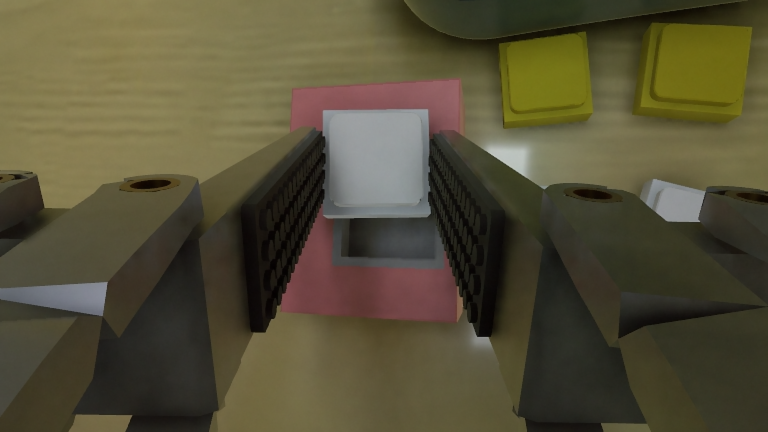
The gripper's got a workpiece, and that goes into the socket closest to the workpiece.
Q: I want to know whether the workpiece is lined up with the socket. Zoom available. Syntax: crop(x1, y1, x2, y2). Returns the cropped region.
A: crop(220, 80, 480, 340)
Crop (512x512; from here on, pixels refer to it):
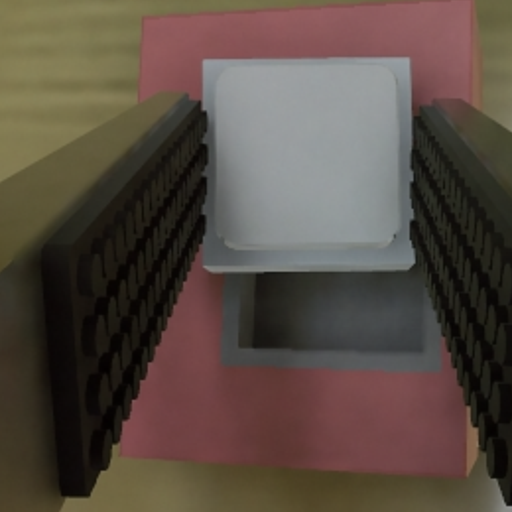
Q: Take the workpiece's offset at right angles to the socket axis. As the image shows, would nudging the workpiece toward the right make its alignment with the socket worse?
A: No
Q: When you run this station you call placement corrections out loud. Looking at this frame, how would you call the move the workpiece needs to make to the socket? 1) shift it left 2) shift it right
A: 2
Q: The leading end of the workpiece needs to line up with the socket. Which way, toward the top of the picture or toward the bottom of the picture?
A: down
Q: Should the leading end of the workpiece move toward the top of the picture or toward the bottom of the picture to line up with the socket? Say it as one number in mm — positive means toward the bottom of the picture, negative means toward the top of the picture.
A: 11.7
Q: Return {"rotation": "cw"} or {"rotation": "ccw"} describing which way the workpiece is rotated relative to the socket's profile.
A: {"rotation": "ccw"}
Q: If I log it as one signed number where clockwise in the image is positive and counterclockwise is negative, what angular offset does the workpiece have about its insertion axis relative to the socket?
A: -2.5°
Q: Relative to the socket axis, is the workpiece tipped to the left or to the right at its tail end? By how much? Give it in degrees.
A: 13.4° right
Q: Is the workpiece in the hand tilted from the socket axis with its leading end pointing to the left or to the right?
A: left
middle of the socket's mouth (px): [330, 256]
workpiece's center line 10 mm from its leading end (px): [307, 159]
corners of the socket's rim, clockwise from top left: [245, 165], [426, 162], [422, 353], [237, 347]
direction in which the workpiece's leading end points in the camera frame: [-0.01, 0.10, 0.99]
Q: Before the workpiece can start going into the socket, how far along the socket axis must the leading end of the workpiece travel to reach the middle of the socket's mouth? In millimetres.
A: Hard to tell from nearly end-on: roughly 7 to 23 mm. A side view would settle it.
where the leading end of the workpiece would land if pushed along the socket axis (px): [327, 189]
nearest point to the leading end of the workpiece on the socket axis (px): [312, 246]
